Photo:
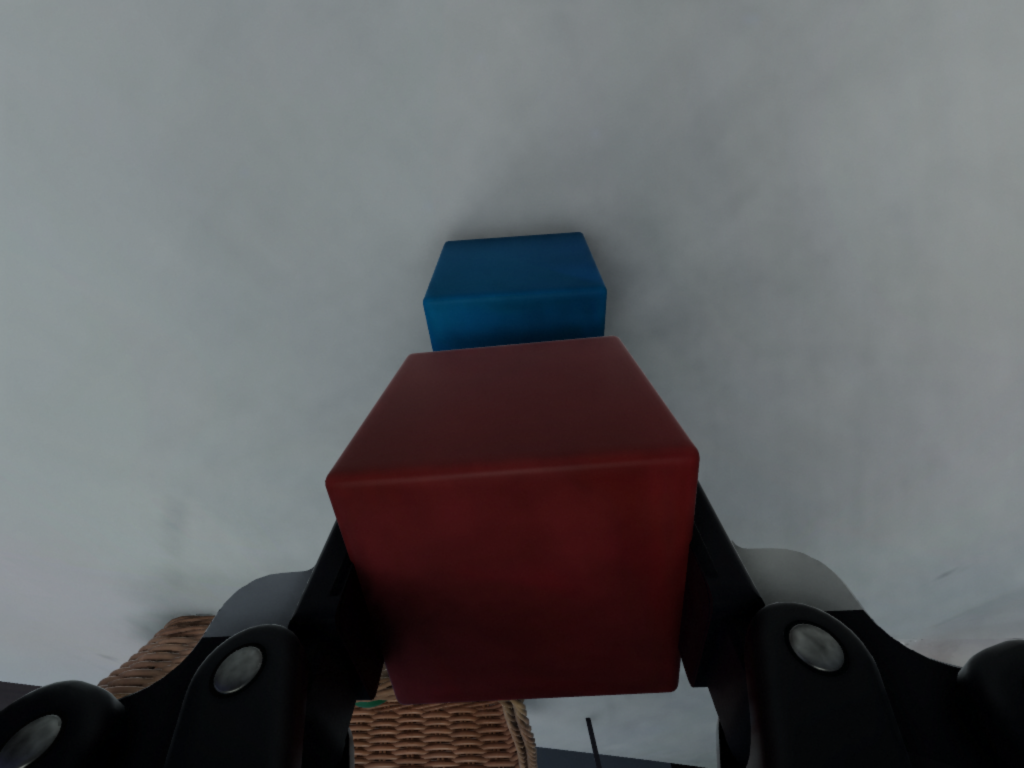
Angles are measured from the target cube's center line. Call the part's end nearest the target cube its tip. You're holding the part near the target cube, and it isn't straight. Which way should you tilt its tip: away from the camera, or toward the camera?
toward
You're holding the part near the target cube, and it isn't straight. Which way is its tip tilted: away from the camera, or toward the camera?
away
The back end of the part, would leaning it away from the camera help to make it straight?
Yes
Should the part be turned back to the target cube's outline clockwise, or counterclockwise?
clockwise
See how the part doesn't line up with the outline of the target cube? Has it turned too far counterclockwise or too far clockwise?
counterclockwise
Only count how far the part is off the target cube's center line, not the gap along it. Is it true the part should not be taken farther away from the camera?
Yes
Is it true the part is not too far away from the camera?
No
